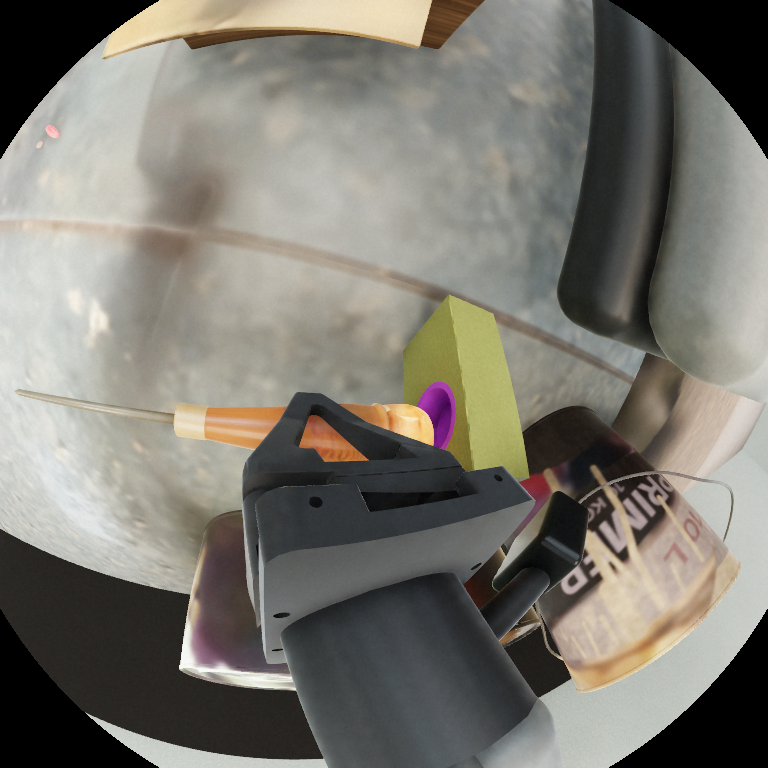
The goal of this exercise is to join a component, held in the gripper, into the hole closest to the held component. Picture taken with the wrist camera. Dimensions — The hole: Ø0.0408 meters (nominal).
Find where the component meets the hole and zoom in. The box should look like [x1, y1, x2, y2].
[160, 220, 550, 610]
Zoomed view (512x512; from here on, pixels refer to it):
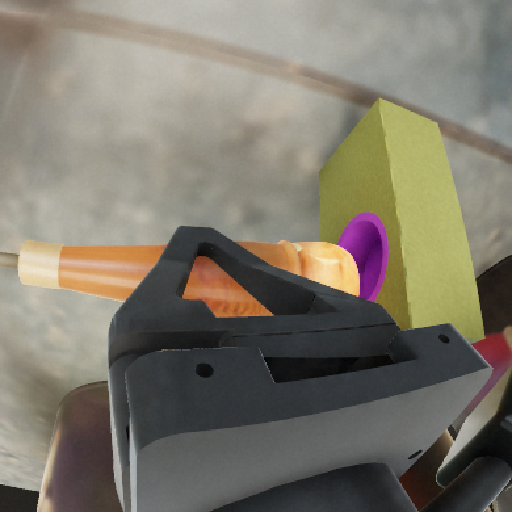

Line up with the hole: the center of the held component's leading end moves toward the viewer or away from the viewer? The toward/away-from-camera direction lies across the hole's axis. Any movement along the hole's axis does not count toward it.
Away

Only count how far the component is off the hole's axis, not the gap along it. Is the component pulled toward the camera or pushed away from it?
pulled

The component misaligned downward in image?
Yes

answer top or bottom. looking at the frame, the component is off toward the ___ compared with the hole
bottom

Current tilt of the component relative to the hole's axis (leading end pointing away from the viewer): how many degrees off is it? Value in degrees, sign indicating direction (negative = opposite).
1

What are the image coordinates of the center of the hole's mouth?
(356, 264)

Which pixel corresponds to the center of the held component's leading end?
(342, 287)

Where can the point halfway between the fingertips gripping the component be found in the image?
(188, 264)

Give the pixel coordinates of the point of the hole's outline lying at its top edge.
(364, 219)

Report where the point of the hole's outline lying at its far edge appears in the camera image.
(335, 262)

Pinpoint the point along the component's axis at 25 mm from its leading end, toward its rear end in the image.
(287, 285)

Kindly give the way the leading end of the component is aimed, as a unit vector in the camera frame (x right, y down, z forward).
[0.92, 0.11, 0.37]

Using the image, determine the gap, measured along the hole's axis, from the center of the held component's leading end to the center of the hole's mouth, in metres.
0.0072

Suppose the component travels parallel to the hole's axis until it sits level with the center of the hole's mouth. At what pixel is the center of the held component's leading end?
(356, 290)

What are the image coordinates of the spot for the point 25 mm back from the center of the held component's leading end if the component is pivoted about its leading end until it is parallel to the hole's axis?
(288, 278)

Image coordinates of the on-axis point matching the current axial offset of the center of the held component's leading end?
(342, 261)
